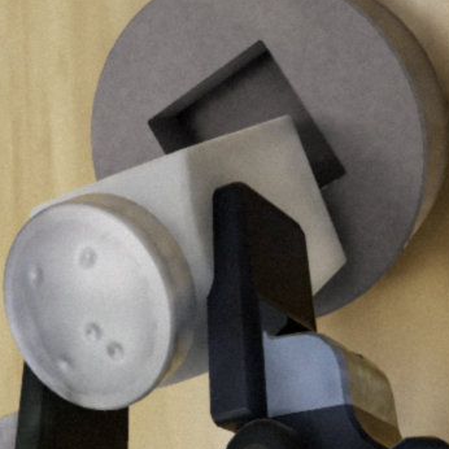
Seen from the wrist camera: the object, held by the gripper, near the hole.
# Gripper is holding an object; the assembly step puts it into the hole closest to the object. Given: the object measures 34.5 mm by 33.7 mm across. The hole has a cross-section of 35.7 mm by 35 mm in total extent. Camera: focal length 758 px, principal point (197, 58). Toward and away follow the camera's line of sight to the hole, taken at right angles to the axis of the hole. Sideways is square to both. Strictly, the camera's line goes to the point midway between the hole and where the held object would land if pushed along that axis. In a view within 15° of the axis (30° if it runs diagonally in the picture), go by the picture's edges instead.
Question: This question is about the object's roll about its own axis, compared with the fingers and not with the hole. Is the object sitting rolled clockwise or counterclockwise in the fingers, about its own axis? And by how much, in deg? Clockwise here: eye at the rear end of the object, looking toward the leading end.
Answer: 2° clockwise
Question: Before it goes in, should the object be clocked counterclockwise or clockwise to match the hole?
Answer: counterclockwise
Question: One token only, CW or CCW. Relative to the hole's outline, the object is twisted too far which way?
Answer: CW
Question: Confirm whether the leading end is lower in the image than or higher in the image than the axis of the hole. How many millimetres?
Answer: 14 mm lower
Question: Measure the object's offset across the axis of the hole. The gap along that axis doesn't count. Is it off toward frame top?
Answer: No
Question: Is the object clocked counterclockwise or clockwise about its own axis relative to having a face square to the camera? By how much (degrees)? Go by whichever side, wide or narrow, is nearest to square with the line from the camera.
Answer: 10° clockwise
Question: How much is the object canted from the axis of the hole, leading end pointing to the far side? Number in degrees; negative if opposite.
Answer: -1
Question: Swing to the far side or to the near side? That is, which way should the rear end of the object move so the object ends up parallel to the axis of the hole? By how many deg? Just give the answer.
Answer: 1° to the near side
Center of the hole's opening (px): (241, 146)
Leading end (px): (251, 208)
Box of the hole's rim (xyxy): [146, 38, 347, 250]
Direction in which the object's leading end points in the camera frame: [0.45, -0.05, 0.89]
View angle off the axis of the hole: 24°
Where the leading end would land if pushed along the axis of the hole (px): (252, 208)
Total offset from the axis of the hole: 14 mm
